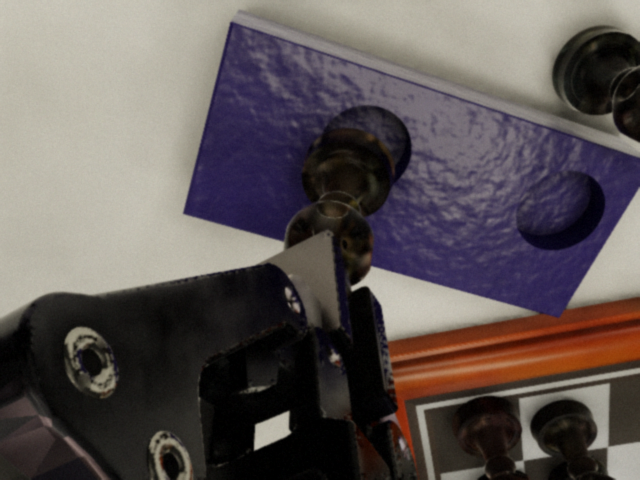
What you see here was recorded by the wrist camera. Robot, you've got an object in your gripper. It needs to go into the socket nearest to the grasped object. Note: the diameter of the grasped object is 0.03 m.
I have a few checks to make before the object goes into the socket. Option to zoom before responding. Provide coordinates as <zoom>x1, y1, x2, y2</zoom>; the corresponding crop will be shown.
<zoom>240, 70, 440, 270</zoom>
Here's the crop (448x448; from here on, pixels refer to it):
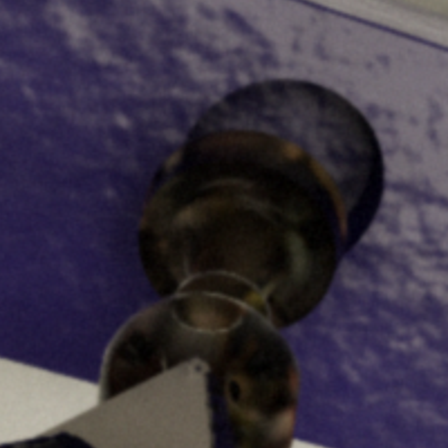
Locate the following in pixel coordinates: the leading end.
[245, 220]
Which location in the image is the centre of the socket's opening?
[279, 182]
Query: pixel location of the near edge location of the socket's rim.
[259, 81]
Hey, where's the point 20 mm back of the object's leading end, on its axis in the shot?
[224, 289]
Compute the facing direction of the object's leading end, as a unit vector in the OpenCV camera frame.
[0.18, -0.57, 0.80]
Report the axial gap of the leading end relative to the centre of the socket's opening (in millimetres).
4
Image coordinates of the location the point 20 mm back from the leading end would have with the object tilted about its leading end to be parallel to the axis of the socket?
[255, 274]
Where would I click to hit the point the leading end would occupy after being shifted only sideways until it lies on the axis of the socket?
[282, 192]
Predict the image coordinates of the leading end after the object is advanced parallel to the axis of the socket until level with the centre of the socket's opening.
[243, 209]
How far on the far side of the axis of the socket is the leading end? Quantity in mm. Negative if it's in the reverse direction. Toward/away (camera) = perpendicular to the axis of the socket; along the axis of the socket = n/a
+3
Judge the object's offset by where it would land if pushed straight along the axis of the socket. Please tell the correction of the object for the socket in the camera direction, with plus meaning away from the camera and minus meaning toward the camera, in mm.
-3 mm
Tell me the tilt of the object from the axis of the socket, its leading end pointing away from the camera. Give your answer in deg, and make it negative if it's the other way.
-4
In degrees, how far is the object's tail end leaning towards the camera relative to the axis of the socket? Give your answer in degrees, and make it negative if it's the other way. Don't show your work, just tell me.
-4
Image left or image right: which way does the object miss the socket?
Image left
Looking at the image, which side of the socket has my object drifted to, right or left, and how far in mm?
Left, 6 mm
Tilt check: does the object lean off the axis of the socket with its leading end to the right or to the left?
right
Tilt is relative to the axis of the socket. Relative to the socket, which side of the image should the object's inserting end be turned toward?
Left
